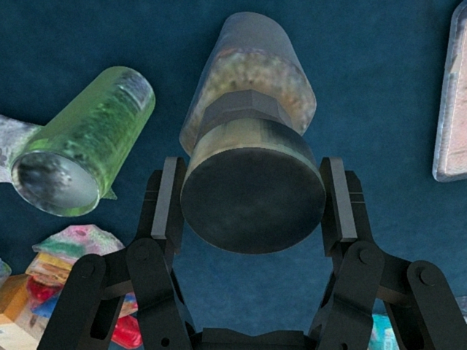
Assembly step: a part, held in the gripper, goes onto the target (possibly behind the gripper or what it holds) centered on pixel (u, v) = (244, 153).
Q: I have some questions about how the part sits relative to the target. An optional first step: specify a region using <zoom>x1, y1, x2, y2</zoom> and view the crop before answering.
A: <zoom>180, 40, 370, 230</zoom>
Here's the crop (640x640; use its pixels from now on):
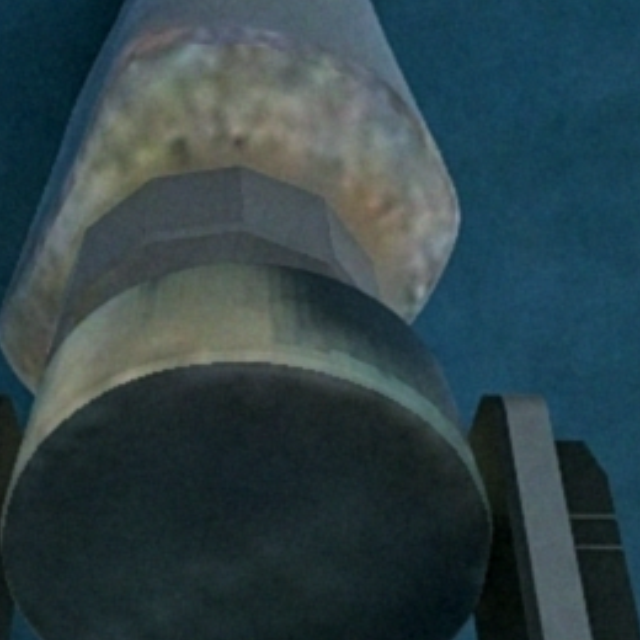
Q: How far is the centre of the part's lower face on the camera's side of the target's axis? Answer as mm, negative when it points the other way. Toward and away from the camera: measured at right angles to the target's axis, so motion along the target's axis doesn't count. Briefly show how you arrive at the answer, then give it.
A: Leading end at (240, 454), target at (218, 381)
Gap along the axis ≈ 19.5 mm
Pushed straight on, it lands at (239, 379)
Its miss has a component of 2.0 px towards the camera
Scale that way ≈ 5.28 px/mm
Offset = 2.0 / 5.28 = 0.4 mm
Answer: 0.4
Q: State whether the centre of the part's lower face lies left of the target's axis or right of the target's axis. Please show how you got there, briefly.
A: Leading end at (240, 454), target at (218, 381)
Gap along the axis ≈ 19.5 mm
Pushed straight on, it lands at (239, 379)
Its miss has a component of 21.6 px right
Scale that way ≈ 6.31 px/mm
Offset = 21.6 / 6.31 = 3.4 mm
Answer: right
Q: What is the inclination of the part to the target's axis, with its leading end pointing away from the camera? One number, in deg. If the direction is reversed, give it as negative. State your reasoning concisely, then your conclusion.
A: Leading end at (240, 454)
20 mm back along its center line: (242, 546)
If it were straight, that would be at (242, 549)
The difference has a component of 2.2 px towards the camera
At about 5.77 px/mm, that's 2.2 / 5.77 = 0.4 mm
Its rear end leans asin(0.4 / 20) = 1° that way, so its leading end points away from the camera
Answer: 1
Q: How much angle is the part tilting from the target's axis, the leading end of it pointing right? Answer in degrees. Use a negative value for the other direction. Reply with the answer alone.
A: 0
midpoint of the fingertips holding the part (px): (242, 441)
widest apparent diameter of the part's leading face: 427 px
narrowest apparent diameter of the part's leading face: 344 px
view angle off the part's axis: 36°
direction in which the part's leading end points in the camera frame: [0.04, -0.59, 0.80]
